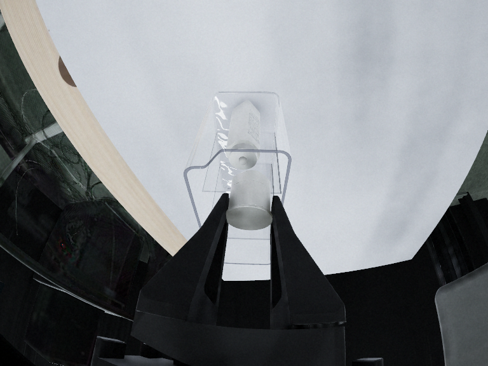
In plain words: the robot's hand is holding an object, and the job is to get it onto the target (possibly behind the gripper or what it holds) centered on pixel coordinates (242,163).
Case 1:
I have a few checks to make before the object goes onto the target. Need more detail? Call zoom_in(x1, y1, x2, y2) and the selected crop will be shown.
zoom_in(200, 150, 300, 250)
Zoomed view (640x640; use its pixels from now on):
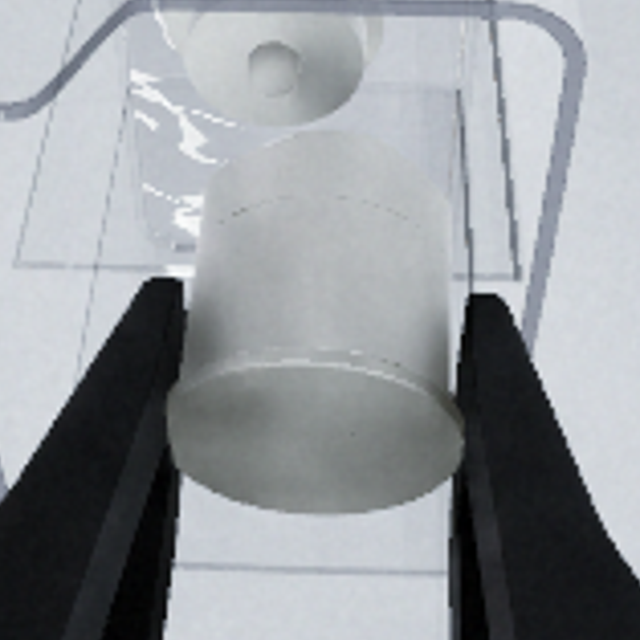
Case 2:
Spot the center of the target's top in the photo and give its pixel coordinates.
(271, 86)
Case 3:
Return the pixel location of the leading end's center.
(326, 212)
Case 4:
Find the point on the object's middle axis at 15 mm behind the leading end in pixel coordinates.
(318, 340)
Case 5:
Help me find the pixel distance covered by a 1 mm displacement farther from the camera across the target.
7.2
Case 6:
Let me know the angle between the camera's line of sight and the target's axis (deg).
42
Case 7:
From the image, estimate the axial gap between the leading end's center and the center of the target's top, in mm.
15.5
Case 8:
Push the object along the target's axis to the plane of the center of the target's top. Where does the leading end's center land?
(330, 105)
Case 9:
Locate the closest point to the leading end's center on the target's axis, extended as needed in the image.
(263, 193)
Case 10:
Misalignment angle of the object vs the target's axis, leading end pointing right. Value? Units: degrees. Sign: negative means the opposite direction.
1
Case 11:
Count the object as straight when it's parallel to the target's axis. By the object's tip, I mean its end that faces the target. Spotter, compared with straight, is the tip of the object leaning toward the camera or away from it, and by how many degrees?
Toward the camera, 4°
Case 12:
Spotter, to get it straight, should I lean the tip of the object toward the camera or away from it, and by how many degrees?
Away from the camera, 4°
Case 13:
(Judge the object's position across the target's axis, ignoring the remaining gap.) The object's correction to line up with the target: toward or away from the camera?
Toward
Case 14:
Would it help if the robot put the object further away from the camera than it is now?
No
